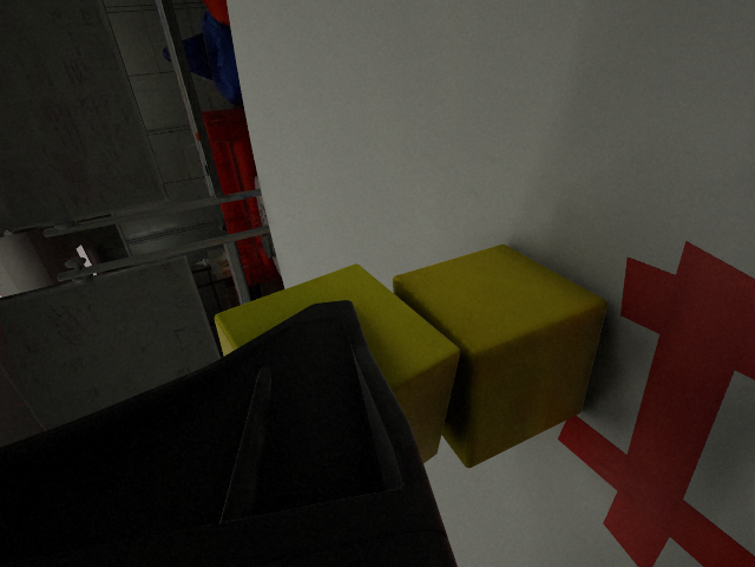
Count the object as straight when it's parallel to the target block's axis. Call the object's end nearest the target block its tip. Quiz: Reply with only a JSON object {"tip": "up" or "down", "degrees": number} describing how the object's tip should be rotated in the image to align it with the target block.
{"tip": "down", "degrees": 6.8}
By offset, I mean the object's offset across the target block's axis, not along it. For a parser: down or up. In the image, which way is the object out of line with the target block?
up
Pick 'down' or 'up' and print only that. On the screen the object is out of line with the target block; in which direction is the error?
up
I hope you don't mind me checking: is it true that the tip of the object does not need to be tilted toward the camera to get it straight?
No
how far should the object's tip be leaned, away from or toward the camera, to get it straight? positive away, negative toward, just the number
-9.9°
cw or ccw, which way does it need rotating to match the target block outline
ccw
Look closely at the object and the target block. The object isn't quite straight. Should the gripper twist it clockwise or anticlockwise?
anticlockwise
